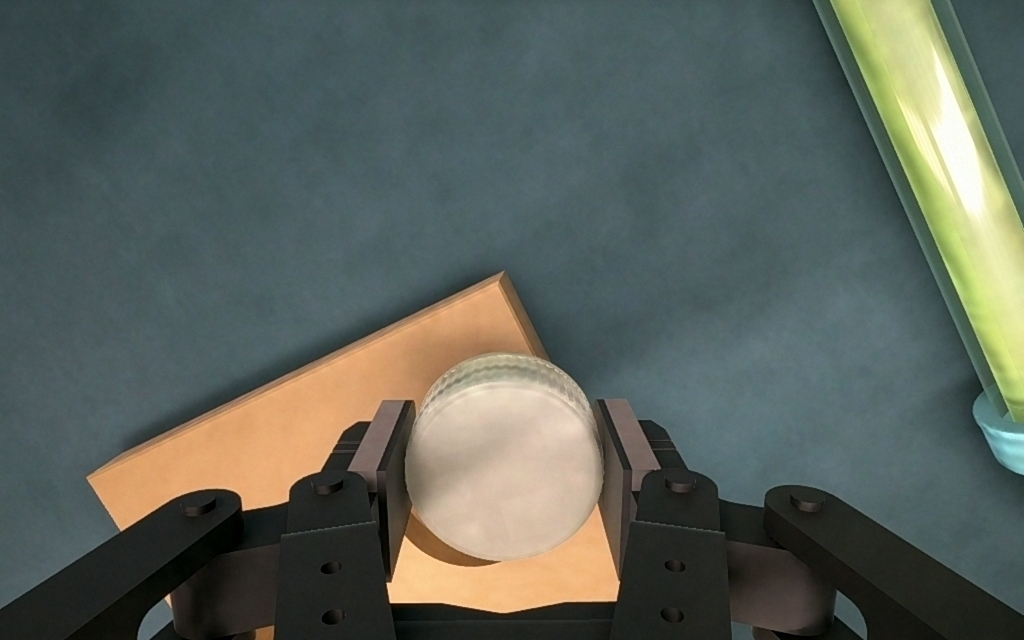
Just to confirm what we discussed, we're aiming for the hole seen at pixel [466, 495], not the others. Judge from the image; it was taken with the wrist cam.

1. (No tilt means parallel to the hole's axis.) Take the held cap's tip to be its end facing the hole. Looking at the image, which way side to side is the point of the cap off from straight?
Left
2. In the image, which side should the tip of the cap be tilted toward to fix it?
Right
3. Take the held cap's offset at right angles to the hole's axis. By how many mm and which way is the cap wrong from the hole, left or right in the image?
5.5 mm right
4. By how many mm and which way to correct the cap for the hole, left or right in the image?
5.5 mm left
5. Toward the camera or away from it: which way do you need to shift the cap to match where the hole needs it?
Away
